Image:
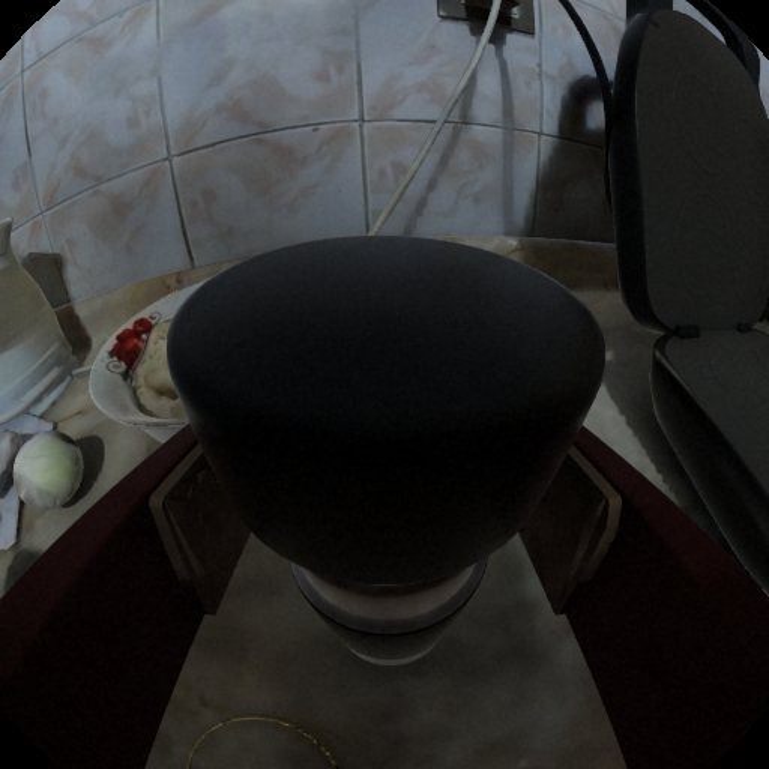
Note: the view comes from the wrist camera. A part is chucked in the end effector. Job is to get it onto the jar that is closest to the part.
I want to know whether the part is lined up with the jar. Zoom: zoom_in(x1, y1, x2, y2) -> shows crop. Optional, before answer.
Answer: zoom_in(110, 240, 580, 710)
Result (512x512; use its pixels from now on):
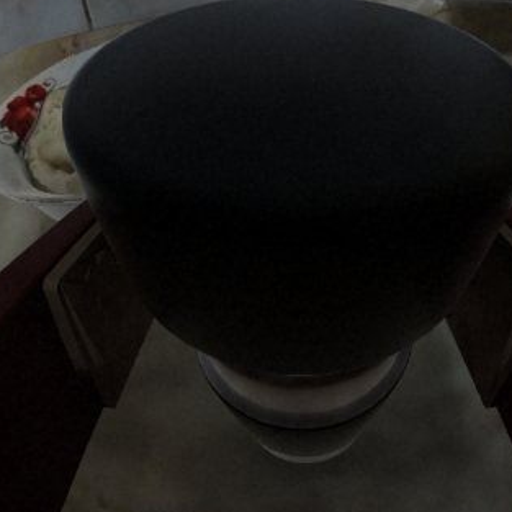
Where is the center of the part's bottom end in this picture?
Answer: (299,200)
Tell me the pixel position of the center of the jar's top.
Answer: (300,266)
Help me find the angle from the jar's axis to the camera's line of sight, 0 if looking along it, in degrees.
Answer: 35°
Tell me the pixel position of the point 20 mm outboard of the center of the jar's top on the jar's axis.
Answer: (295,178)
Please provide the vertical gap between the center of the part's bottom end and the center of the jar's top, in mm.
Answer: 15.6 mm
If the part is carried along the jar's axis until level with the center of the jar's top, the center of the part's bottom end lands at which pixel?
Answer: (302,264)
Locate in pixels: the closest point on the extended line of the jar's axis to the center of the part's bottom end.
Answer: (296,202)
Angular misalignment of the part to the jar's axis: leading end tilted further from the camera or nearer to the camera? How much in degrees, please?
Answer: Nearer, 1°
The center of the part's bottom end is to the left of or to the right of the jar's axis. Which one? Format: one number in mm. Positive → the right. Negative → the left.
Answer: 0.3
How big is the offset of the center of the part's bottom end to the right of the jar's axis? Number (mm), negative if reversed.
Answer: 0.3
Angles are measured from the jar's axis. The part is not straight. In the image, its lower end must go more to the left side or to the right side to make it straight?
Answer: right
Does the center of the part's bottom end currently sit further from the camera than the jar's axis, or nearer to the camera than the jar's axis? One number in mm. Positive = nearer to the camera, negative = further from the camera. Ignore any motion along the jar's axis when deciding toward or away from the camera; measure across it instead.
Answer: -0.4
